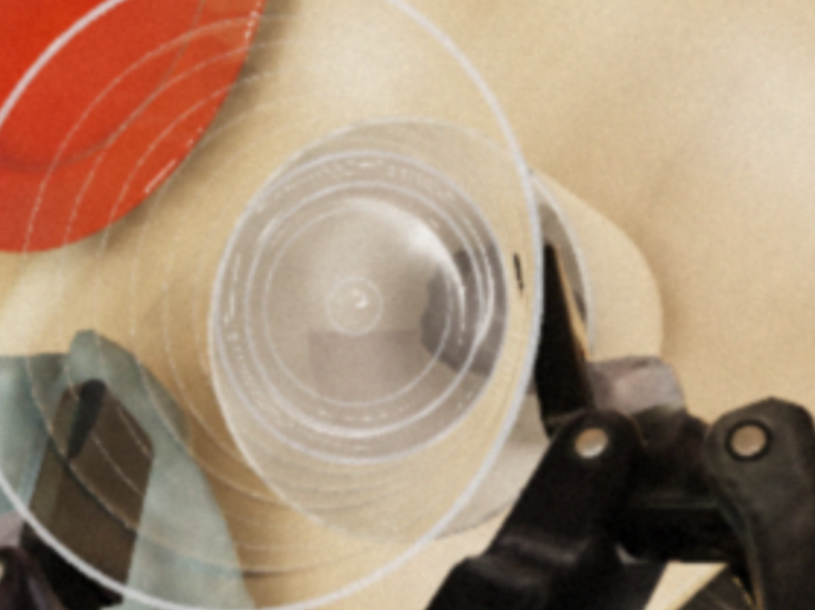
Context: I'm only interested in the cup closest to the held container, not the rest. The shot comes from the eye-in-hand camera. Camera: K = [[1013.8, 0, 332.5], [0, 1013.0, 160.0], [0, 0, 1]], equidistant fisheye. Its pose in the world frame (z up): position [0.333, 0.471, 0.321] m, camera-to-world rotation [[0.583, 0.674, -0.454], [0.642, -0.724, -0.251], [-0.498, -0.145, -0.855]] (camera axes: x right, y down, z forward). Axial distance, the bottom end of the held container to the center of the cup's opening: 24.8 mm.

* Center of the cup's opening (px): [382, 328]
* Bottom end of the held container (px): [360, 308]
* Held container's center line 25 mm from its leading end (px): [312, 299]
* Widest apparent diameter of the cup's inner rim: 414 px
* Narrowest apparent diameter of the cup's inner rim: 372 px
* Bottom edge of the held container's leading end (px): [355, 458]
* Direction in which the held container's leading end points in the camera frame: [0.37, 0.19, 0.91]
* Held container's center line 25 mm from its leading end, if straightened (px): [294, 305]
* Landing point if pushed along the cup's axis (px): [413, 310]
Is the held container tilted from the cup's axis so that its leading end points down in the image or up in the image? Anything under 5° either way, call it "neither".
neither
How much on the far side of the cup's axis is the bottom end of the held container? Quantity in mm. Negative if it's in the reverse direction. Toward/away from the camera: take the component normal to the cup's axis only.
-8
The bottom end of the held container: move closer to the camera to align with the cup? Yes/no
No
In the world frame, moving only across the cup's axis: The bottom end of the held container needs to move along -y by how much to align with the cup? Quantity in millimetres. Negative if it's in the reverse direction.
+8
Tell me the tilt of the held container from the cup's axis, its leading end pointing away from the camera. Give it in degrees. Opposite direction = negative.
+8
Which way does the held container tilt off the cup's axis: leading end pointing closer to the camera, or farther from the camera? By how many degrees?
8° farther
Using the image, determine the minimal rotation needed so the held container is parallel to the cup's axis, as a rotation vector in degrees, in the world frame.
[8, -4, 0]
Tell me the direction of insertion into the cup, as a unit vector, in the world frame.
[0.00, 0.00, -1.00]
